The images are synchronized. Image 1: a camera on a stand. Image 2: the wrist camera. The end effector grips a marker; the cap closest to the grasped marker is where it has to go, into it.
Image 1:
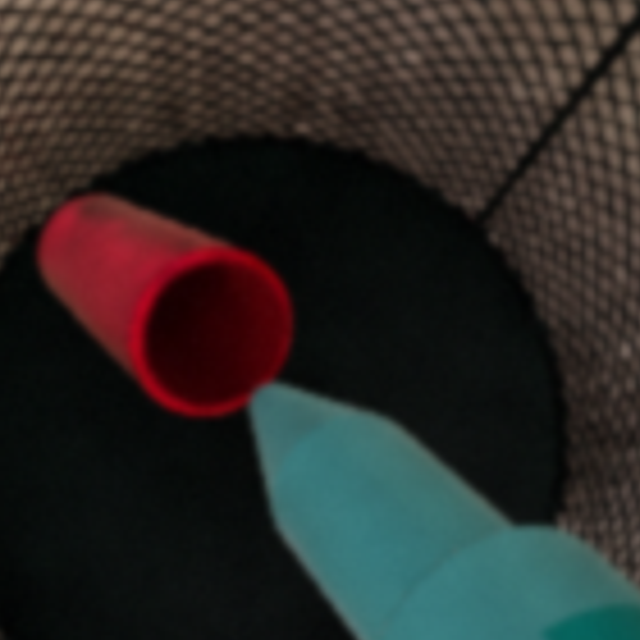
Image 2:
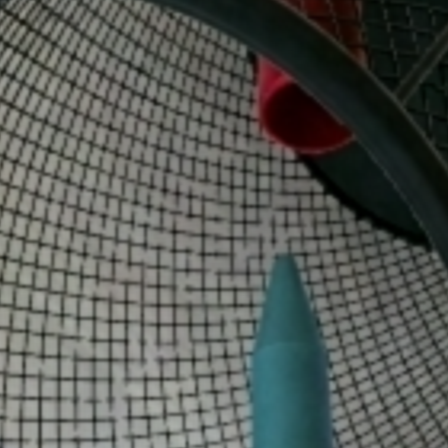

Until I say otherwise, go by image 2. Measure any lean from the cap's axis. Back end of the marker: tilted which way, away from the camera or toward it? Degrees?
Away from the camera, 7°
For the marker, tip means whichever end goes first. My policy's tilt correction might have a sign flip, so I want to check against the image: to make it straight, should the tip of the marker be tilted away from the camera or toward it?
The tip should be tilted away from the camera.
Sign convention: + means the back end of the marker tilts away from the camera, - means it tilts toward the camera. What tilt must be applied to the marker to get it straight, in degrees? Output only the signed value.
-7
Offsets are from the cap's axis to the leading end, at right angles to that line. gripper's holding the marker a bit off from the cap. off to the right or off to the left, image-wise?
to the left
